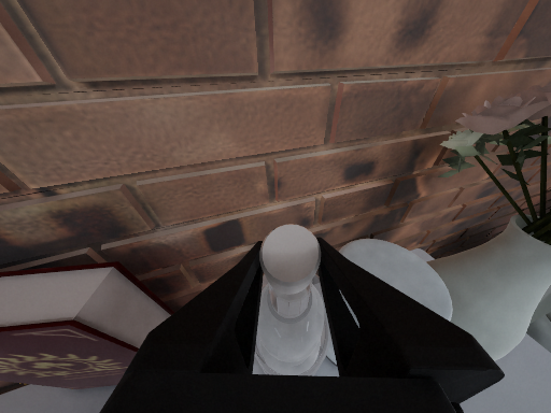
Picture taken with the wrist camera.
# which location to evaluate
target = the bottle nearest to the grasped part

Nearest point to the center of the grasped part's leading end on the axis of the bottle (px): (289, 272)
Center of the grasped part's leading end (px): (289, 264)

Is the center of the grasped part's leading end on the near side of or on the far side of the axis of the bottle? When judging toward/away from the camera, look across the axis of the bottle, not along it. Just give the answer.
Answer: Far side
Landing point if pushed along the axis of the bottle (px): (289, 271)
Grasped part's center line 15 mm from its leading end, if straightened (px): (289, 252)
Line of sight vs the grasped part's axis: 14.8 degrees
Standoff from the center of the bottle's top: 8.4 mm
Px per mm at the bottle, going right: 1.4
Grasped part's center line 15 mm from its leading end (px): (289, 258)
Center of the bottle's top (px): (289, 278)

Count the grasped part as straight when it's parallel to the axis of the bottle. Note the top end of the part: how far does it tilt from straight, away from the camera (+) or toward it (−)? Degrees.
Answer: -17.1°

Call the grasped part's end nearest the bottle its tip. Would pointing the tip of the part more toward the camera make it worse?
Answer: No

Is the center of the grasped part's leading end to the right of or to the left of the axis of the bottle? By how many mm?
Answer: 0.3 mm left
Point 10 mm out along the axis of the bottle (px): (289, 271)
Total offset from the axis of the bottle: 6.0 mm
